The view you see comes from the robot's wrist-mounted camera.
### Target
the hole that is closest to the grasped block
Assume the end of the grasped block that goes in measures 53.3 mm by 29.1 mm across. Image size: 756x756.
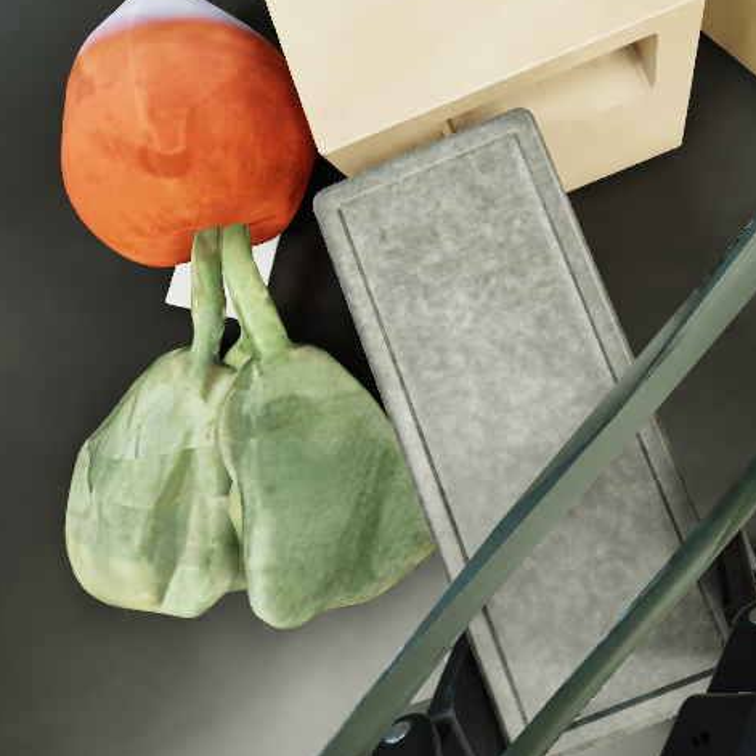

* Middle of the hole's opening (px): (554, 105)
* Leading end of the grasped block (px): (432, 166)
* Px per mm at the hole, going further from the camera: 1.7
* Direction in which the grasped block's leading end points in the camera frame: [-0.37, -0.92, 0.14]
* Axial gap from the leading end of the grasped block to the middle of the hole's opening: 7.1 mm
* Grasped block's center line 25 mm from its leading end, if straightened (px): (468, 261)
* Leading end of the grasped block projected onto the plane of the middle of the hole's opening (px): (422, 140)
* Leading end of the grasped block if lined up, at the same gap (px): (564, 130)

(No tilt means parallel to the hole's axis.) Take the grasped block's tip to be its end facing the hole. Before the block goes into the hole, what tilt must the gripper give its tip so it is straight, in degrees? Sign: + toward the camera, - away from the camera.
-2°

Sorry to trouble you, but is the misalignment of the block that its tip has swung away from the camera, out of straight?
No

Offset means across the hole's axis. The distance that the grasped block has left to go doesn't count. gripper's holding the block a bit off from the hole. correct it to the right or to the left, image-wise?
to the right

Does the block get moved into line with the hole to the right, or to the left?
right

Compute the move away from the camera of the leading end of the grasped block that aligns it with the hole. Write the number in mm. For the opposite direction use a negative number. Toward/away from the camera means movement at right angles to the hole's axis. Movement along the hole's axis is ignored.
9.1

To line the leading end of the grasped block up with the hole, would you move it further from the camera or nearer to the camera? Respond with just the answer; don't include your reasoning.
Further

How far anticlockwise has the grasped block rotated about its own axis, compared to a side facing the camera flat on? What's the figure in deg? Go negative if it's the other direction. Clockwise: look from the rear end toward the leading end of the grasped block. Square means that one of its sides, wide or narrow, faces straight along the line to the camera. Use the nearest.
7
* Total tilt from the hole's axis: 2 deg
